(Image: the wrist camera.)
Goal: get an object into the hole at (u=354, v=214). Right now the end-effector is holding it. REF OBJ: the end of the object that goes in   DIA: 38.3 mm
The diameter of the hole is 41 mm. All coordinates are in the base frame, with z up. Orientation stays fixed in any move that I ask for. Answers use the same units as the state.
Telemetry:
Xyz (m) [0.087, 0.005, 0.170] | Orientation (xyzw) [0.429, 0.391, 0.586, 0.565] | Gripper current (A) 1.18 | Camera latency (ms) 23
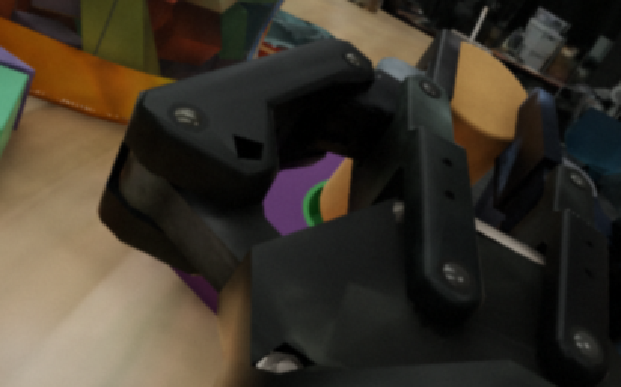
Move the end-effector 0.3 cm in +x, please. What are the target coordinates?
[0.090, 0.005, 0.170]

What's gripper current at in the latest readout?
1.18 A
